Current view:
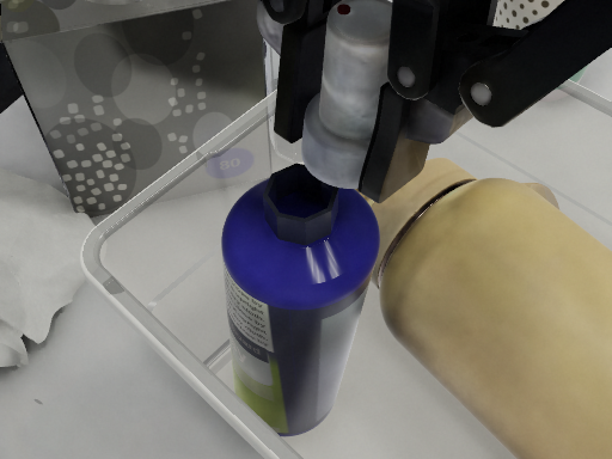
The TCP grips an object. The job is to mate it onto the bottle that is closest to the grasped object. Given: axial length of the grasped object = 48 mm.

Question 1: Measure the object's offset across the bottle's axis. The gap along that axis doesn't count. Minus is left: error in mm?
14.1 mm
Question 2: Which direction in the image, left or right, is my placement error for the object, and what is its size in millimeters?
Right, 14.1 mm
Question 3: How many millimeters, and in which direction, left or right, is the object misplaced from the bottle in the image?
14.1 mm, right
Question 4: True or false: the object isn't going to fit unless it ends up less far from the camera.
True
